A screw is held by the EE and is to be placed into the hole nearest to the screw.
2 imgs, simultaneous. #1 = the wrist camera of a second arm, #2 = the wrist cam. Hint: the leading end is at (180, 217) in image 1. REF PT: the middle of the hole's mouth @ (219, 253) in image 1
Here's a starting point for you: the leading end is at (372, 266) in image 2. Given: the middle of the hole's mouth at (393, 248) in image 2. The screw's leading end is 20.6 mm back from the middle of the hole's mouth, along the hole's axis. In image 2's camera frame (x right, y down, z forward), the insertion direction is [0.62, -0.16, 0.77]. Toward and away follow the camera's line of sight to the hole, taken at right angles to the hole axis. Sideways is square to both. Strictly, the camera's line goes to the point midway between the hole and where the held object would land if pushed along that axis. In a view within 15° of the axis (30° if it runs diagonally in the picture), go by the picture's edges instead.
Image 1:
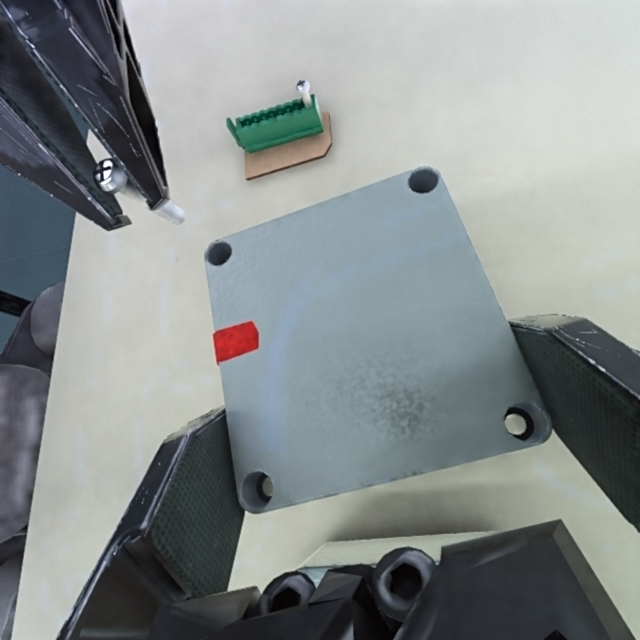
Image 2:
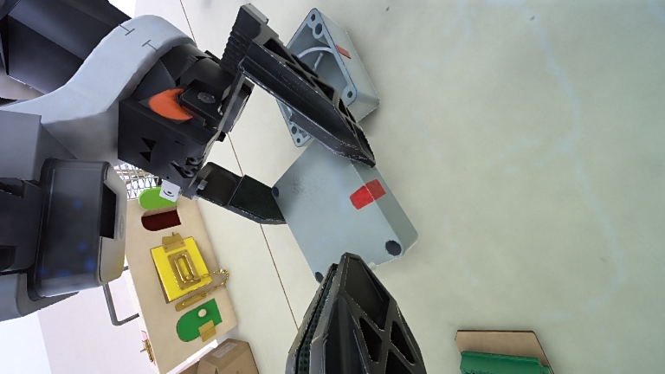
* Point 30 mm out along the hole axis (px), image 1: (155, 194)
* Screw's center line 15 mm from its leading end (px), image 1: (136, 191)
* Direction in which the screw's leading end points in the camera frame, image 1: [0.29, 0.13, 0.95]
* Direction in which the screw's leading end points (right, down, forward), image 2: [0.63, 0.00, 0.78]
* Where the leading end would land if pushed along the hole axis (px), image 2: (392, 247)
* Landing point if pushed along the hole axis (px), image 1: (220, 254)
